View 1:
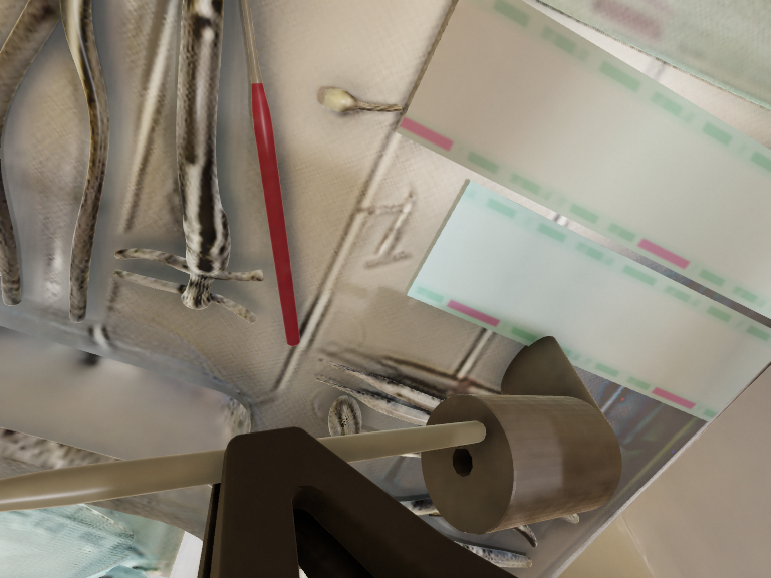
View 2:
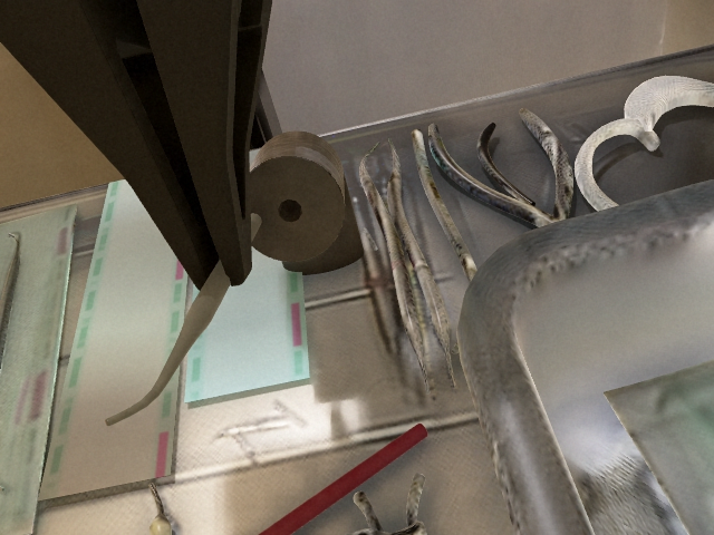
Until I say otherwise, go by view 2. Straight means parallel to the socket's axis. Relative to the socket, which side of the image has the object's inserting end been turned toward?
Right
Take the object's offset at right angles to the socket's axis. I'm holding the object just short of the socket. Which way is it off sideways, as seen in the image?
Left.
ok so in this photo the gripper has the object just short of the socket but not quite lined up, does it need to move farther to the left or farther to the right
farther to the right
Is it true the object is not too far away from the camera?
No
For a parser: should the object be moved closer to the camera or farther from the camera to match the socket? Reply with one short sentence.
It should be moved closer to the camera.
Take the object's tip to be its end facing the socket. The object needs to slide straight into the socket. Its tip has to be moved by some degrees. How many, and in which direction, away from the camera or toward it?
4 degrees, toward the camera.
